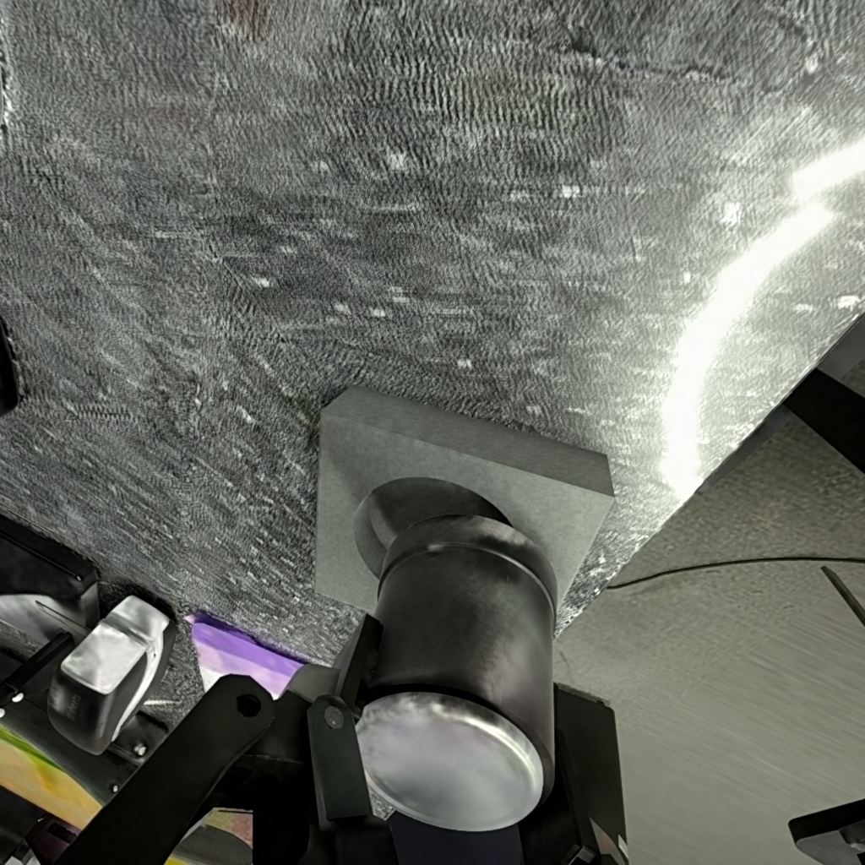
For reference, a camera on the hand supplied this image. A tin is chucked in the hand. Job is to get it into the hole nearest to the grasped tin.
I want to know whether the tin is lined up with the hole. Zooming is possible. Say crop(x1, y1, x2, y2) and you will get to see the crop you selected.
crop(240, 375, 730, 865)
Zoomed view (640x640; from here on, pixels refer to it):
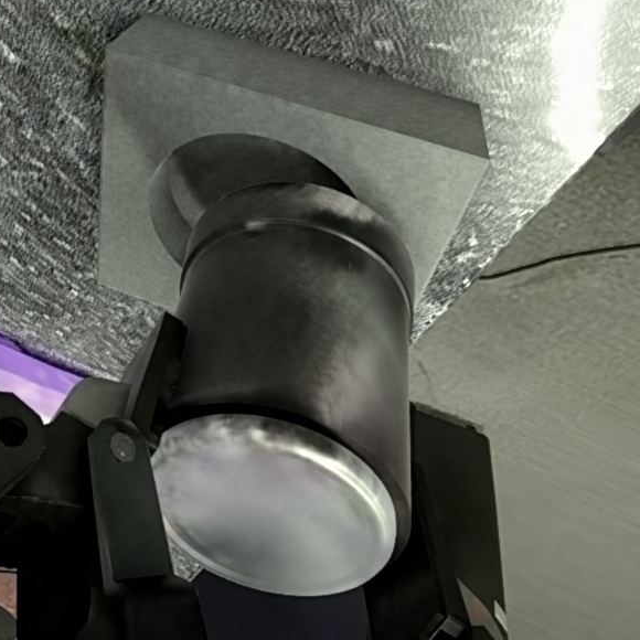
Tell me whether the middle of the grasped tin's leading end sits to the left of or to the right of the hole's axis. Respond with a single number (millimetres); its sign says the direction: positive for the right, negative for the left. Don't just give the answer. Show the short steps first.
Leading end at (296, 275), hole at (254, 228)
Gap along the axis ≈ 10.0 mm
Pushed straight in, it lands at (302, 253)
Its miss has a component of 53.4 px to the right
Scale that way ≈ 2.91 px/mm
Offset = 53.4 / 2.91 = 18.4 mm
Final answer: 18.4
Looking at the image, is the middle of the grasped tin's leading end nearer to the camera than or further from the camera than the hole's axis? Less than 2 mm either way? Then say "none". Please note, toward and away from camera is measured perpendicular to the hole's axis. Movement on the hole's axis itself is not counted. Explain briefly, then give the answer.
Leading end at (296, 275), hole at (254, 228)
Gap along the axis ≈ 10.0 mm
Pushed straight in, it lands at (302, 253)
Its miss has a component of 7.8 px further from the camera
Scale that way ≈ 2.08 px/mm
Offset = 7.8 / 2.08 = 3.8 mm
Final answer: Further
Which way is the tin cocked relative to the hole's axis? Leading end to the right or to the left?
Left
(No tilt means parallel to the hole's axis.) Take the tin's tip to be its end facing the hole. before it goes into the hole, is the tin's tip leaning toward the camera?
no
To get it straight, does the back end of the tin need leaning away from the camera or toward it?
Away from the camera
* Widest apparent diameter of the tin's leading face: 230 px
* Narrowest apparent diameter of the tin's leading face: 174 px
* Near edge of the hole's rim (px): (278, 139)
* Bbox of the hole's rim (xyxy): [149, 133, 370, 309]
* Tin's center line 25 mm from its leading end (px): (287, 337)
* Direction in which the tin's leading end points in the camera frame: [0.19, -0.38, 0.90]
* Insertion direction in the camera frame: [0.26, -0.45, 0.85]
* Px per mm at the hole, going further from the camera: 2.1
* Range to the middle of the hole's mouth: 19.7 cm
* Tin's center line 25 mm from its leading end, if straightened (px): (280, 341)
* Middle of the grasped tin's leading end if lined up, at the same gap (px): (246, 249)
